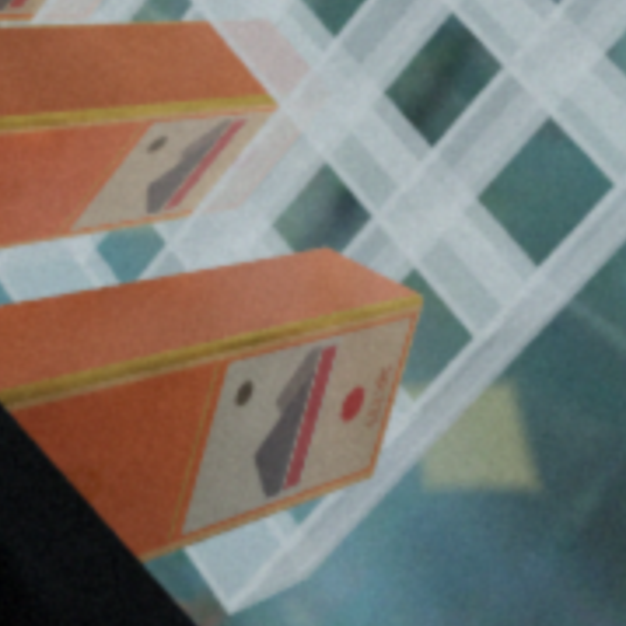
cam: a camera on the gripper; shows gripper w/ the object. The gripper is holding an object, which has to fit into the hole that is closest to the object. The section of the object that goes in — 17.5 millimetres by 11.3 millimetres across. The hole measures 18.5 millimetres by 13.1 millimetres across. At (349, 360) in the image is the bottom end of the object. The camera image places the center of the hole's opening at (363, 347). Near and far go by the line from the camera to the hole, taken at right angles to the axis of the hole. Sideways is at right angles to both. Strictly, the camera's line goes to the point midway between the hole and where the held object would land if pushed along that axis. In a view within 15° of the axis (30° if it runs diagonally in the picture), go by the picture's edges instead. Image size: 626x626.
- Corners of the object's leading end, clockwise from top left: (325, 243), (428, 295), (375, 481), (275, 421)
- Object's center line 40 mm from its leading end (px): (58, 439)
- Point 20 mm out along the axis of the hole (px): (239, 385)
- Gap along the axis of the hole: 2.4 mm
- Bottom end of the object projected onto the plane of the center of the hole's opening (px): (363, 356)

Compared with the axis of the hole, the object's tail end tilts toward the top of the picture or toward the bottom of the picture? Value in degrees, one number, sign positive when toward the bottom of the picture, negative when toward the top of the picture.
-1

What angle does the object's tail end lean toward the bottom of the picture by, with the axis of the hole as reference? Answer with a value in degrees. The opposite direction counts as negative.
-1

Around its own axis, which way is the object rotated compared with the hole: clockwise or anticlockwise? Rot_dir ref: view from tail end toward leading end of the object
Anticlockwise

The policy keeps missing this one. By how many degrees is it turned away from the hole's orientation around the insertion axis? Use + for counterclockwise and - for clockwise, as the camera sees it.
25°

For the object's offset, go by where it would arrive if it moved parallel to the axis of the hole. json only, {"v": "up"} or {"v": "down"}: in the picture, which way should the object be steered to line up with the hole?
{"v": "up"}

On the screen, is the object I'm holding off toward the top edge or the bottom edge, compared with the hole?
bottom

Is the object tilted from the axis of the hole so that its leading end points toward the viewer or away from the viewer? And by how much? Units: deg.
Toward, 1°

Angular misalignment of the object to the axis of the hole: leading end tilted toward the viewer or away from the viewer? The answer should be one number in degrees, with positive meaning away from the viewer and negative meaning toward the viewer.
-1
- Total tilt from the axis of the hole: 1°
